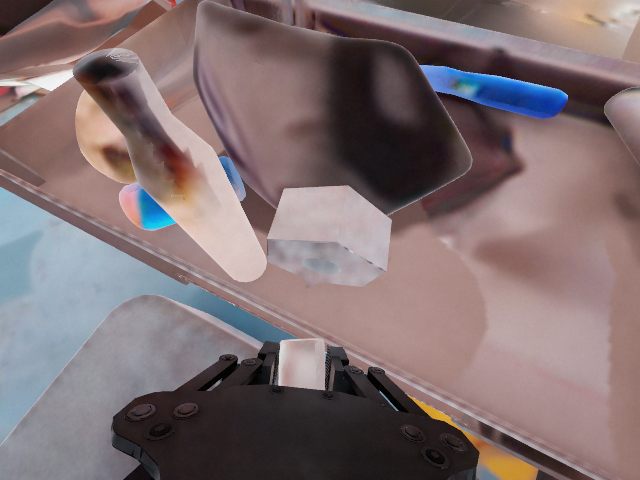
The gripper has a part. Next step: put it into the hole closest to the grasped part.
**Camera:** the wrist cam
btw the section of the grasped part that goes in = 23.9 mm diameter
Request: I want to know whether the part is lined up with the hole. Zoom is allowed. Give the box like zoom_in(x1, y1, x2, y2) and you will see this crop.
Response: zoom_in(190, 220, 390, 420)
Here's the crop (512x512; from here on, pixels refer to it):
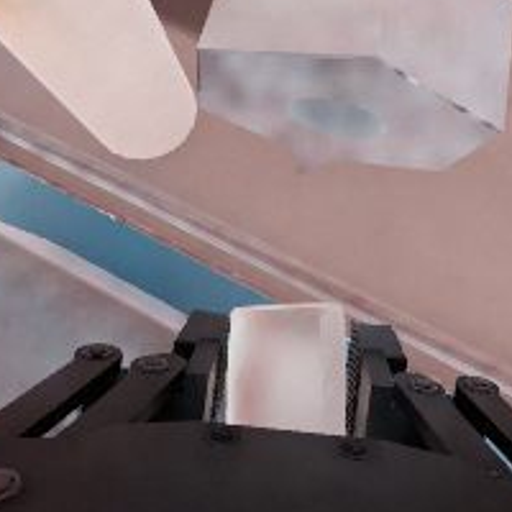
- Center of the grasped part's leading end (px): (286, 306)
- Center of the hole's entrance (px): (335, 119)
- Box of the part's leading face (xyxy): [228, 303, 343, 310]
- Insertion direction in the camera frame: [0.21, -0.88, 0.42]
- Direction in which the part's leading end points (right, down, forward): [-0.03, -0.94, 0.33]
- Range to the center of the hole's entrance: 14.8 cm
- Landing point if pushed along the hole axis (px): (328, 121)
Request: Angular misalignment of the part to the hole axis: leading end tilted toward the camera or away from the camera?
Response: Toward
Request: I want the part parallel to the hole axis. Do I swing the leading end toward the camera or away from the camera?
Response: Away
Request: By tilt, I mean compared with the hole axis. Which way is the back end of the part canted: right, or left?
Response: It's canted right.
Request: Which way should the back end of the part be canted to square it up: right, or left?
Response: It should be canted left.
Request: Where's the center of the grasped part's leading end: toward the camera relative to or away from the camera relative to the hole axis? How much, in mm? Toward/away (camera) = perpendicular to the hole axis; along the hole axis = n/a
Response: 2 mm away
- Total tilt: 15°
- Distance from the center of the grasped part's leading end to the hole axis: 3 mm
